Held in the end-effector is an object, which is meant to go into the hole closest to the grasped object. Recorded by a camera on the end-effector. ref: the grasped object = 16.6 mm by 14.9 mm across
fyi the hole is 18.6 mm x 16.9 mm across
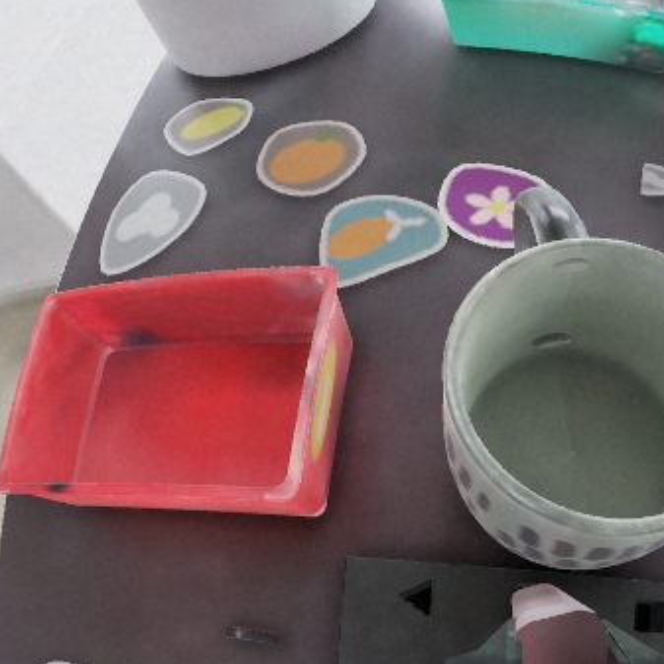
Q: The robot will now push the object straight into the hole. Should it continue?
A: No. Swing the object's rear end 2° right and 7° up in the image, pivoting on its leading end. Turn it 18° clockwise, as seen from its rear end. Then push it straight in.
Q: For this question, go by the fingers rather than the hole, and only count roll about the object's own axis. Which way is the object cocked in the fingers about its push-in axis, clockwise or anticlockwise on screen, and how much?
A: anticlockwise, 16°
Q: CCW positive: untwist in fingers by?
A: -16°
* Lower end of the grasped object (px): (536, 606)
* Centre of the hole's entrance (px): (536, 606)
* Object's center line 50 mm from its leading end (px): (544, 620)
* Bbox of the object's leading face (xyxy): [512, 583, 560, 628]
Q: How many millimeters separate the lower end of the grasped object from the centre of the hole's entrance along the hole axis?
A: Can't tell exactly from nearly end-on: roughly 0 to 13 mm. A side view would help.
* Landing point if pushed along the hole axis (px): (536, 606)
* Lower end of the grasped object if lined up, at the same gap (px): (536, 606)
